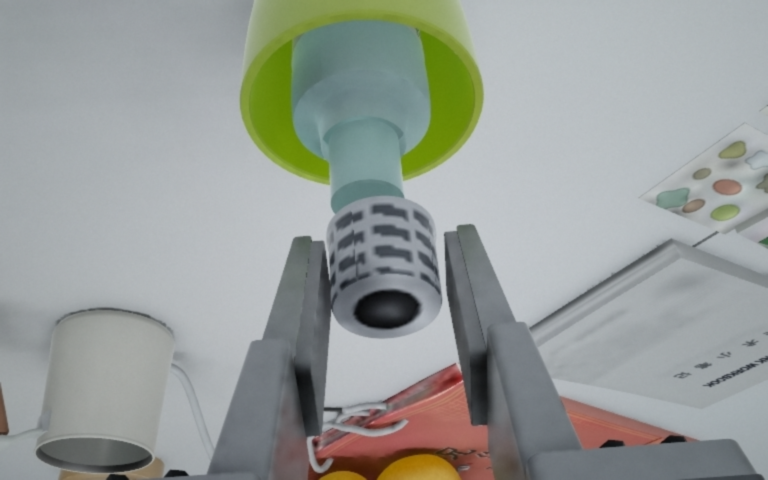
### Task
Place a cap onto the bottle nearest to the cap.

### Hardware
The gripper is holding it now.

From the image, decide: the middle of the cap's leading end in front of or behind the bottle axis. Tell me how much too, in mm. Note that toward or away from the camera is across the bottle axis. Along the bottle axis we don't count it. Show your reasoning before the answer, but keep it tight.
Leading end at (381, 234), bottle at (367, 203)
Gap along the axis ≈ 15.0 mm
Pushed straight on, it lands at (377, 187)
Its miss has a component of 14.8 px toward the viewer
Scale that way ≈ 2.33 px/mm
Offset = 14.8 / 2.33 = 6.4 mm
So: in front, 6.4 mm

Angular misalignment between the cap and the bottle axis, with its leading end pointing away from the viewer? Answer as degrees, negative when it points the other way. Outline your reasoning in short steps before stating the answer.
If it were straight, the cap would be seen about 55° from end-on
It's seen about 48° from end-on
Its back end leans 55 - 48 = 7° toward the viewer, so its leading end points away from the viewer
So: 7
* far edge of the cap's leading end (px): (383, 269)
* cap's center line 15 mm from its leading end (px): (384, 281)
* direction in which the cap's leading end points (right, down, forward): [-0.06, -0.75, 0.66]
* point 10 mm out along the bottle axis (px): (369, 233)
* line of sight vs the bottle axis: 52°
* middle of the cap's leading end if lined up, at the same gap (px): (370, 249)
